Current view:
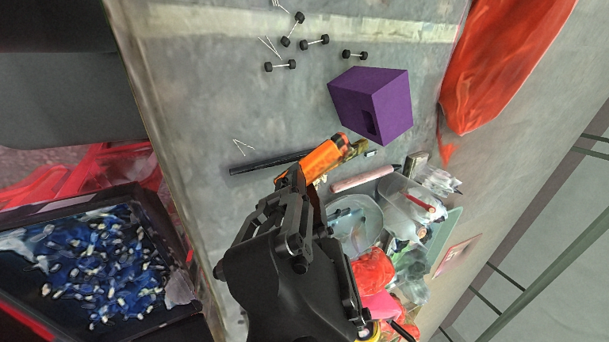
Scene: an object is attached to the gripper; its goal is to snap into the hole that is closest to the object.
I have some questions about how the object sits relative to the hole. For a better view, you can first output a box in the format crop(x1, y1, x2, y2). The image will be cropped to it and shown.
crop(280, 90, 390, 200)
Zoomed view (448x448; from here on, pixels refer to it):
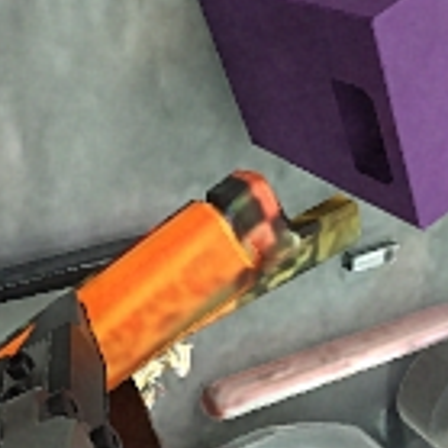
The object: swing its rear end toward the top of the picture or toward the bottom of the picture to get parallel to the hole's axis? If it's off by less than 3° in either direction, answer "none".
none
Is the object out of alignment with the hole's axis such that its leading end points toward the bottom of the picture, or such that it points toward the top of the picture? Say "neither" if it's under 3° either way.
neither
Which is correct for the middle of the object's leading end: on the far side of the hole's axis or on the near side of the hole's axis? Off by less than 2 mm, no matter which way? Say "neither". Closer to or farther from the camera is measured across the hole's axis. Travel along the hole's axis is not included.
neither
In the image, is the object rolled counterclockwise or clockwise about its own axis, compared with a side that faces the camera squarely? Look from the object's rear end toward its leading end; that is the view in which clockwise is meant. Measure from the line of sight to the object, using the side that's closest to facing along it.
Clockwise
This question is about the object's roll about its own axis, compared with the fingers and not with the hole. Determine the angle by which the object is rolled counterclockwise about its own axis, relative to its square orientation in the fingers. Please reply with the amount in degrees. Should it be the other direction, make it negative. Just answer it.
9
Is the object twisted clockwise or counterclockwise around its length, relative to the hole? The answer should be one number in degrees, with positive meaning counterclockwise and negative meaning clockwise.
18
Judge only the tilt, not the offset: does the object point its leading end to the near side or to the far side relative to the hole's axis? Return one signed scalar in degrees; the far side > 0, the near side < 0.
-2
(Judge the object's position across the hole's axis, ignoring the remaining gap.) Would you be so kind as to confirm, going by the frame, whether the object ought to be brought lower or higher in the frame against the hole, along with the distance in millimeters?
Higher, 1.8 mm
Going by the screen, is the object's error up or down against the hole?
The error is down on the screen.
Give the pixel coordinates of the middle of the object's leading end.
[275, 205]
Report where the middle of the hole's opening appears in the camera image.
[362, 133]
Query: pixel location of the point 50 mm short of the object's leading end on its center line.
[109, 328]
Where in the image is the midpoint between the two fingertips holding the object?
[89, 331]
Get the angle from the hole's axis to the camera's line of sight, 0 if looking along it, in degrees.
63°
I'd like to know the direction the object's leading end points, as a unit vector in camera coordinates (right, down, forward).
[0.80, -0.60, 0.04]
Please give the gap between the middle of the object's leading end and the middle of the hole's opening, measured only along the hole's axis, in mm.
28.5 mm
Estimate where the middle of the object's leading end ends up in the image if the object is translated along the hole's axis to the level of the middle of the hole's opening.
[368, 139]
